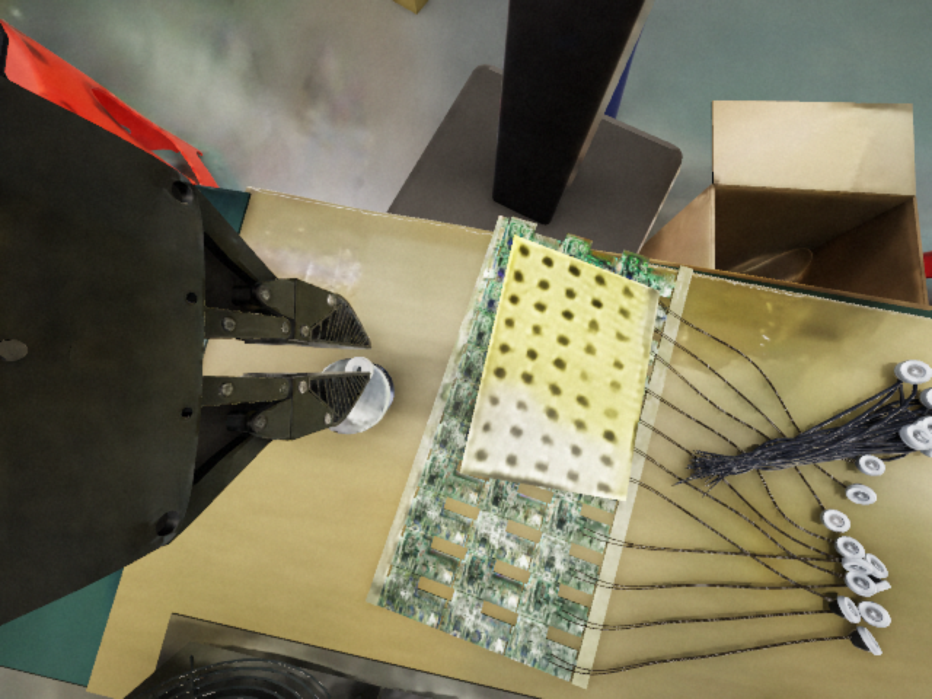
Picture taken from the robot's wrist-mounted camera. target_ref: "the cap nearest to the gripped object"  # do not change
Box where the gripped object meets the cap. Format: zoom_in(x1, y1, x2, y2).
zoom_in(260, 260, 480, 480)
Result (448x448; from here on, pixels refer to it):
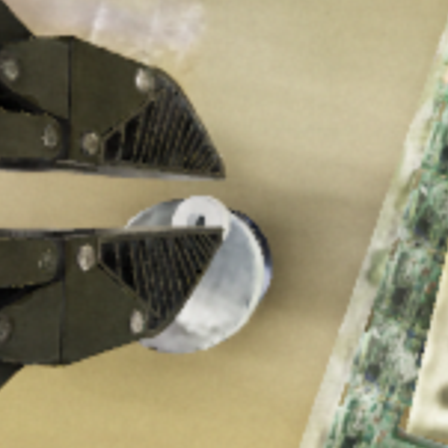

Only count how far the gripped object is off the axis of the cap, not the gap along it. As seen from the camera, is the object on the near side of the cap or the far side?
near

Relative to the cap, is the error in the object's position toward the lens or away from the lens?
Toward the lens

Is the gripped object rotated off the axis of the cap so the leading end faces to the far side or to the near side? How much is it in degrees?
Can't tell exactly from this view: probably between 23° to the near side and 13° to the far side. I'd look again from closer, or from another side.

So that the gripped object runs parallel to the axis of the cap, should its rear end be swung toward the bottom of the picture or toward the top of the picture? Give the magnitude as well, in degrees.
Unclear from this view: somewhere between 27° up and 8° down. I'd look again from closer, or from another side.

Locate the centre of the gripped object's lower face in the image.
(204, 224)

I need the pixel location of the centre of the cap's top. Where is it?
(179, 275)

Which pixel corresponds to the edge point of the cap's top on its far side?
(104, 265)

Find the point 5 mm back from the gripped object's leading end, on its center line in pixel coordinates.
(195, 222)

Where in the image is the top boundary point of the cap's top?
(192, 198)

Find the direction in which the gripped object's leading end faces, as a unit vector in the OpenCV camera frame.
[0.19, 0.17, 0.97]

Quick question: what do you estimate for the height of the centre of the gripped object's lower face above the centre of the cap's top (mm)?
6

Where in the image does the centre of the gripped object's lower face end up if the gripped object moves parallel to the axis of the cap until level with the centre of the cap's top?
(211, 225)

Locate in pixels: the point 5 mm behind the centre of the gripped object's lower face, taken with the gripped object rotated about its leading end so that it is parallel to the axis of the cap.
(198, 222)
